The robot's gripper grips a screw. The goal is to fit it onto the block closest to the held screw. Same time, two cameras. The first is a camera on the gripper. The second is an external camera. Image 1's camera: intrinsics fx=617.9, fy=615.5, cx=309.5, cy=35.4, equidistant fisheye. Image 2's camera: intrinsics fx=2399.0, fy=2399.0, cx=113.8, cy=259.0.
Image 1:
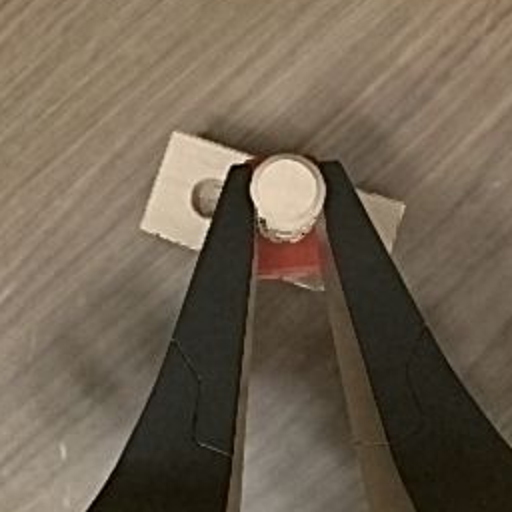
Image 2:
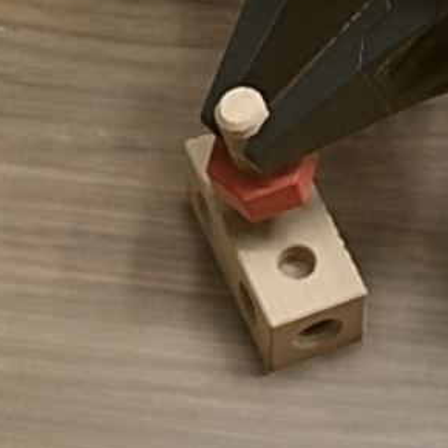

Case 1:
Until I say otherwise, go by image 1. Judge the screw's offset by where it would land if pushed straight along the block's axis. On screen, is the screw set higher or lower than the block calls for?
lower
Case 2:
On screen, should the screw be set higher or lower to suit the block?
higher
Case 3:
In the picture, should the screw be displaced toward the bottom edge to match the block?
No
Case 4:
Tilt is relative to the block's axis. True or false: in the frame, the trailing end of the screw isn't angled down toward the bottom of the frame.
True
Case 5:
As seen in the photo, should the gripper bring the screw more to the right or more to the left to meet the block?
It should bring it more to the left.
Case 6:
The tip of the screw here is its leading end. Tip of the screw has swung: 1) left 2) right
1
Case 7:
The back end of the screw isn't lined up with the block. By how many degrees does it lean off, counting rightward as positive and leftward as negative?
+6.1°
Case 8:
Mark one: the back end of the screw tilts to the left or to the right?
right
